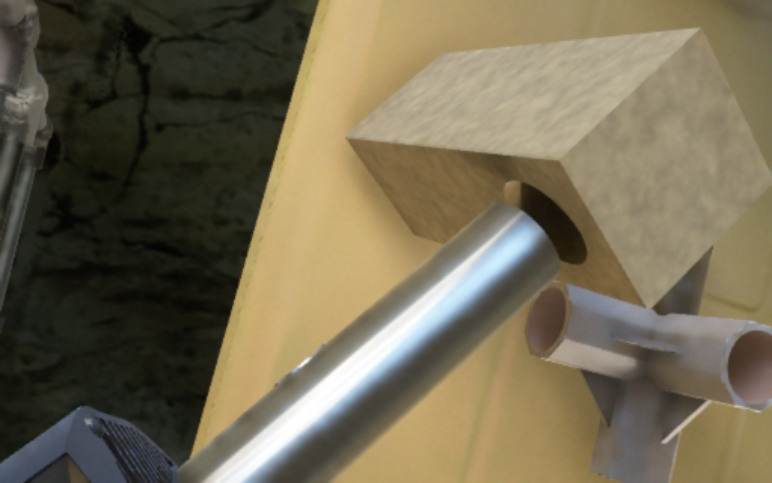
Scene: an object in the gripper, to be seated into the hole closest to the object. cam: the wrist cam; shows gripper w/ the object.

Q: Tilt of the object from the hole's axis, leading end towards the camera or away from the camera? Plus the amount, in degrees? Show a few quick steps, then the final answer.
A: If it were straight, the object would be seen about 70° from end-on
It's seen about 64° from end-on
Its tail end leans 70 - 64 = 6° towards the camera, so its leading end points away from the camera
Answer: Away, 6 degrees
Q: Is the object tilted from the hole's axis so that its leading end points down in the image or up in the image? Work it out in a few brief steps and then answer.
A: Leading end at (523, 240)
50 mm back along its center line: (356, 387)
If it were straight, that would be at (359, 396)
The difference has a component of 8.2 px up in the image
At about 4.89 px/mm, that's 8.2 / 4.89 = 1.7 mm
Its tail end leans asin(1.7 / 50) = 2° that way, so its leading end points down in the image
Answer: Down
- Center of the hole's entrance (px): (544, 223)
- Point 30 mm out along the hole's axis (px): (449, 312)
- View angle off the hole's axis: 68 degrees
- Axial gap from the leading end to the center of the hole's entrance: 6.3 mm
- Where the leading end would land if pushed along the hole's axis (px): (543, 222)
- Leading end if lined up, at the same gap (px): (525, 241)
